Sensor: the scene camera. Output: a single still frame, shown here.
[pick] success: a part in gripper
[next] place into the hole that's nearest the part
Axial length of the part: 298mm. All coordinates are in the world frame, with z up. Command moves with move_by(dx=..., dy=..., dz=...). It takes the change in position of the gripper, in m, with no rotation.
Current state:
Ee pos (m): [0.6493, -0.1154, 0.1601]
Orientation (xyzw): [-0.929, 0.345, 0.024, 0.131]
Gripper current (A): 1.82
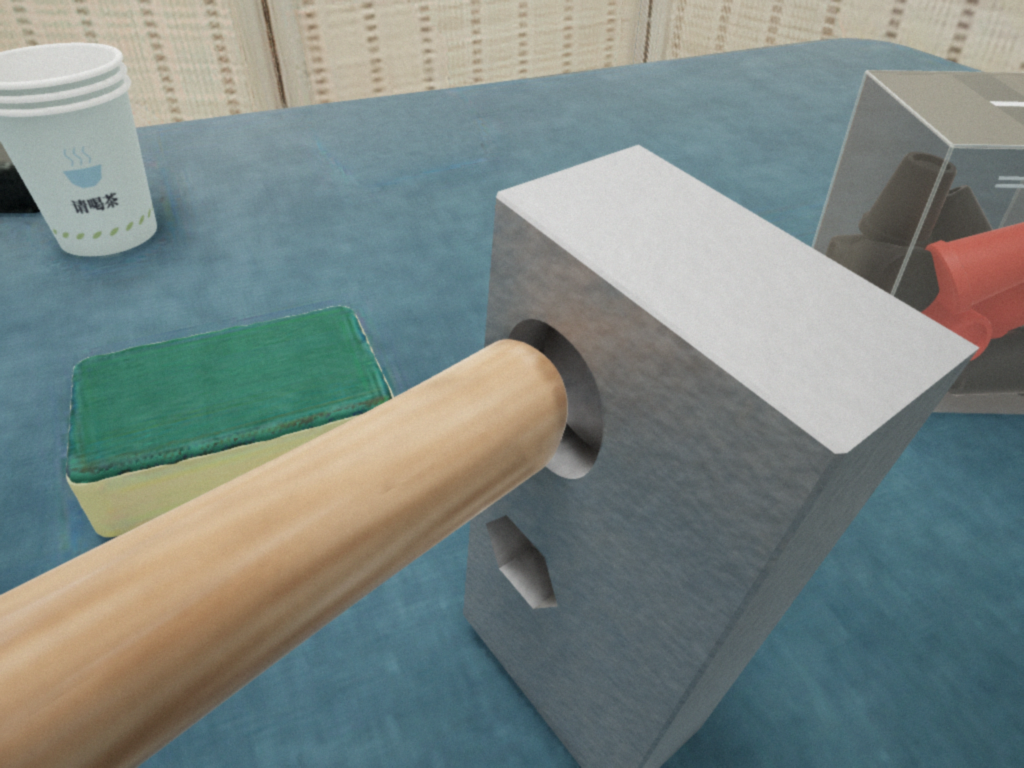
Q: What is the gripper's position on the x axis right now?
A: 0.6493
